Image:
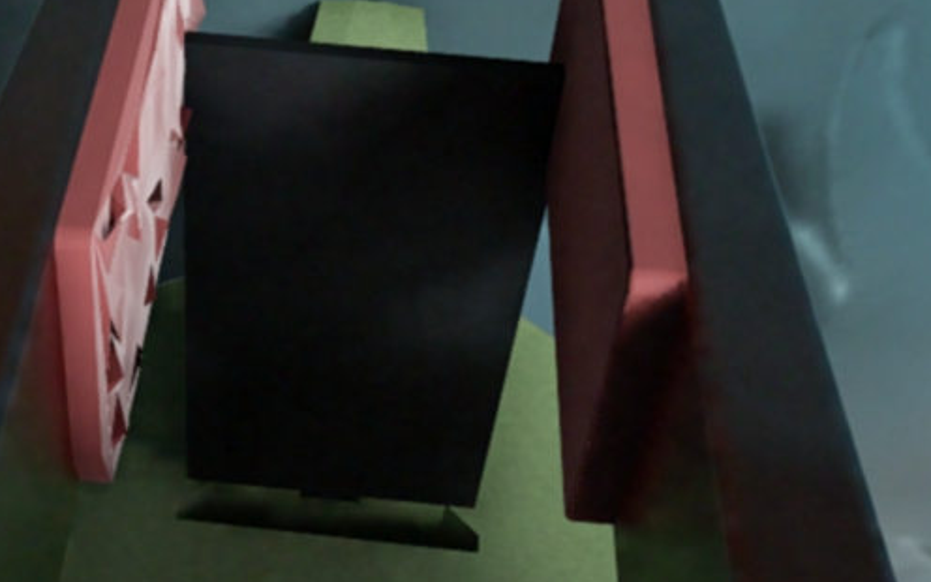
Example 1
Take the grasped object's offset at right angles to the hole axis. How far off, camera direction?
2.4 mm too far from the camera.
